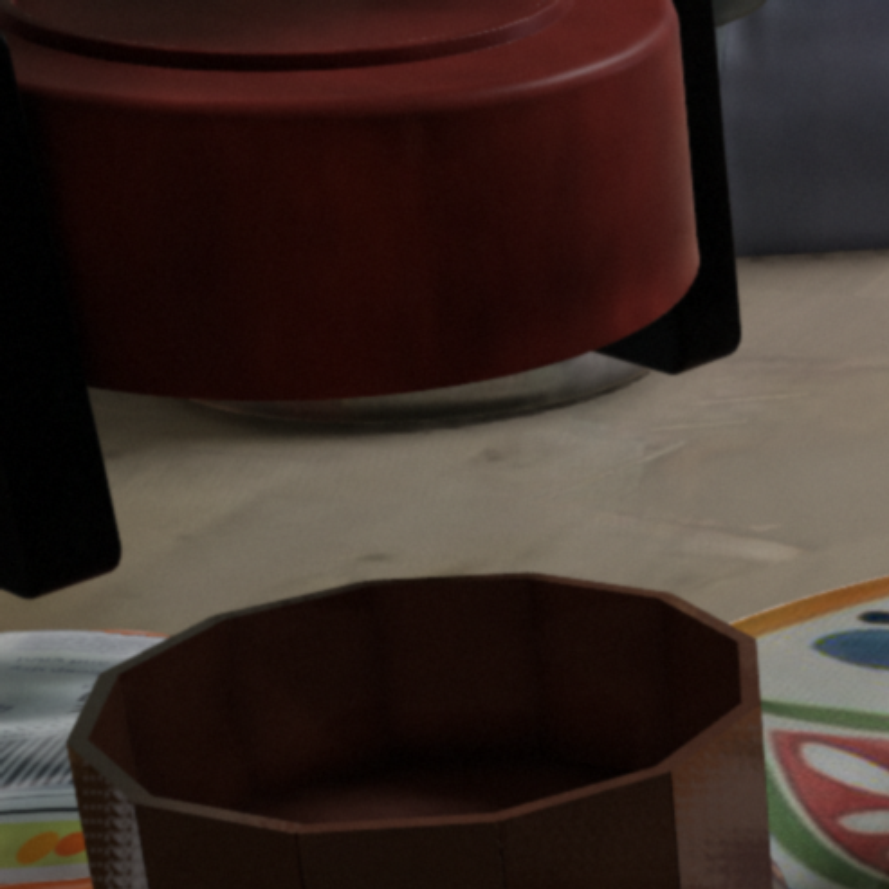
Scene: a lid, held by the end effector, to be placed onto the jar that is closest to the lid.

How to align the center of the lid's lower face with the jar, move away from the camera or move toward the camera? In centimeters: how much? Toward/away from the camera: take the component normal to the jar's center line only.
Toward, 1.93 cm

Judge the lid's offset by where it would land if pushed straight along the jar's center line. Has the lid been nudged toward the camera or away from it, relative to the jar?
Away from it

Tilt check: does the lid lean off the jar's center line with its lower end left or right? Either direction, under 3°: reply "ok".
ok

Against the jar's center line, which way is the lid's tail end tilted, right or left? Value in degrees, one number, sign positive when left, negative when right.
-1

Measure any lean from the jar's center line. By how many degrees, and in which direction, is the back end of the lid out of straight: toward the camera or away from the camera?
5°, toward the camera

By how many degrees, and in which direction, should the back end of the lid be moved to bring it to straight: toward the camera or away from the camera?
5°, away from the camera

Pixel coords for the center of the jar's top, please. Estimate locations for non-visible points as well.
(426, 688)

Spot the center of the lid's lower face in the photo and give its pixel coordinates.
(318, 264)

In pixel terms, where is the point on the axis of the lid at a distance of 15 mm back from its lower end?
(296, 62)

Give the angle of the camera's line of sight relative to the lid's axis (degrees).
71°

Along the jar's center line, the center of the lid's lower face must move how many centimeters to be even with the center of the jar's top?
2.71 cm

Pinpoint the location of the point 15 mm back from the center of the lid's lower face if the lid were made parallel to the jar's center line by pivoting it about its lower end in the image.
(292, 58)

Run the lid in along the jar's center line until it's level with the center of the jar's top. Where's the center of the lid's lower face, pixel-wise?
(362, 604)

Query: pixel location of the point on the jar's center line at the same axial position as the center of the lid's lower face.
(382, 326)
